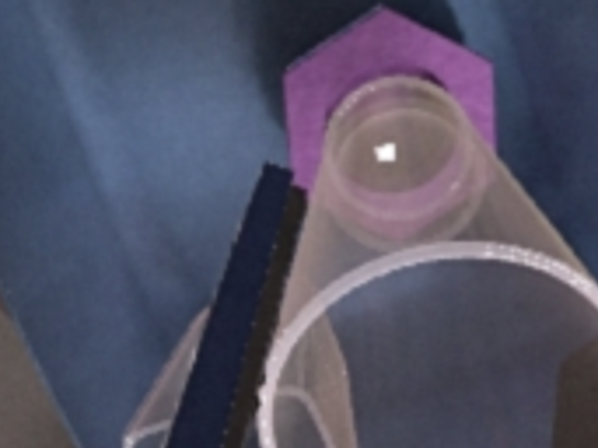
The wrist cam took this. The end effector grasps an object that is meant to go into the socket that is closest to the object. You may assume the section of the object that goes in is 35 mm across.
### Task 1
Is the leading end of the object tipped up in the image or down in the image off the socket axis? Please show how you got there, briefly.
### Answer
Leading end at [398, 148]
50 mm back along its center line: [417, 235]
If it were straight, that would be at [416, 200]
The difference has a component of 35.9 px down in the image
At about 5.68 px/mm, that's 35.9 / 5.68 = 6.3 mm
Its rear end leans asin(6.3 / 50) = 7° that way, so its leading end points up in the image
Final answer: up

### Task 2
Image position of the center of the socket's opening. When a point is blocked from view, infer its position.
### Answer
[391, 127]

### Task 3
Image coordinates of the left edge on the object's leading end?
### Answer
[323, 150]

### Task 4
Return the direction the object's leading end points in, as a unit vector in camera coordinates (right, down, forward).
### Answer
[-0.09, -0.37, 0.92]

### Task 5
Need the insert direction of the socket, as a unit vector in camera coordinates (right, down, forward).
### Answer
[-0.09, -0.25, 0.96]

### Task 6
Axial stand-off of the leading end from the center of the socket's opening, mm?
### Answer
Unclear when looking along the axis: probably 22 to 45 mm. A look from the side would help.

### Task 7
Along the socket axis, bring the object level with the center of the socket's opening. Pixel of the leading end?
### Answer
[391, 126]

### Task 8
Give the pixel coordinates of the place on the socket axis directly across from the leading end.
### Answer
[398, 149]
